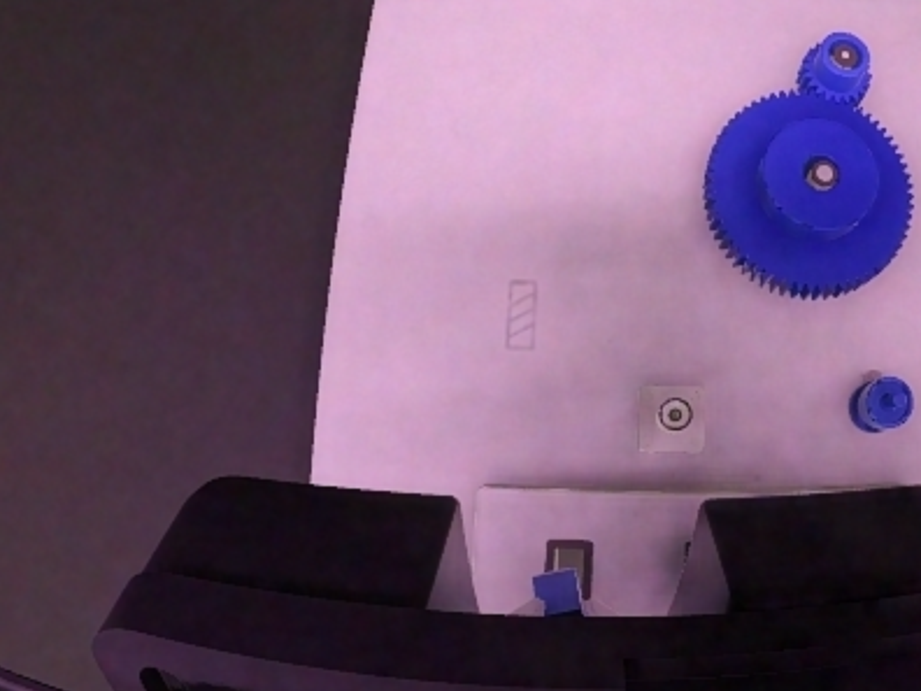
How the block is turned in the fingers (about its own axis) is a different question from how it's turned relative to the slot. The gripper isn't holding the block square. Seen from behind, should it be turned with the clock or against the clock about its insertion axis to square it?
It should be turned with the clock.
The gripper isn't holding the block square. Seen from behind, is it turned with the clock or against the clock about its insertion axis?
It's turned against the clock.
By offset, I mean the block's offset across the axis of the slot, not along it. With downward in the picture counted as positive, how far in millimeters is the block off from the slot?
+2.6 mm
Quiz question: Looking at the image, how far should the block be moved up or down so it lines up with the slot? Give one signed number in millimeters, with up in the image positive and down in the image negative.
+2.6 mm
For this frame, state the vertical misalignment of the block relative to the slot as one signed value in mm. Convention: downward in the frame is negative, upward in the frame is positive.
-2.6 mm
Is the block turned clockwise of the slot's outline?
No.
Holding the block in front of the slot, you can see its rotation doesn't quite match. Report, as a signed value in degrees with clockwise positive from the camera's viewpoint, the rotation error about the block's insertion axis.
-14 degrees
